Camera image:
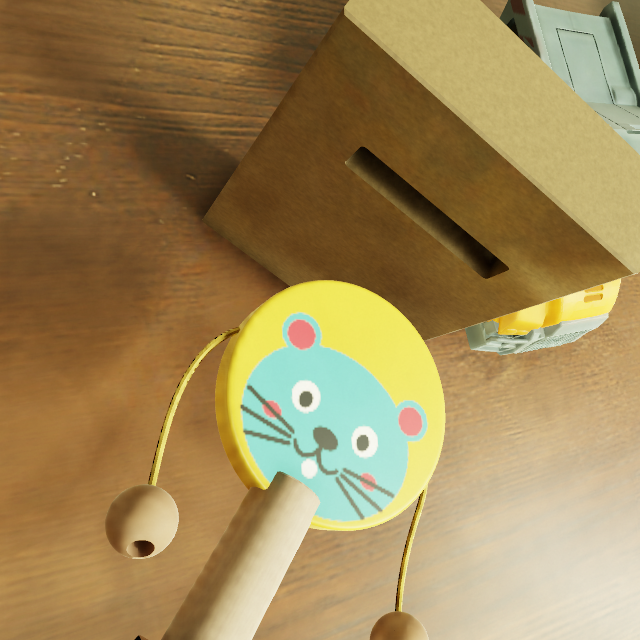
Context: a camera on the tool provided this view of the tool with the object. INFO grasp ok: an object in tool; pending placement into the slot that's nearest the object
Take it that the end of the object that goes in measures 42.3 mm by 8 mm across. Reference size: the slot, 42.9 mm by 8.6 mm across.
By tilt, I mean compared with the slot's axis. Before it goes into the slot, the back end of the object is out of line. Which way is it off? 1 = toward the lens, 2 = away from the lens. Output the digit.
1

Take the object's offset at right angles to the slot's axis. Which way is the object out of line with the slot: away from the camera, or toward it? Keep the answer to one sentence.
It is out of line away from the camera.

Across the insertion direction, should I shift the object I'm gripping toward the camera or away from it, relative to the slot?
I should shift it toward the camera.
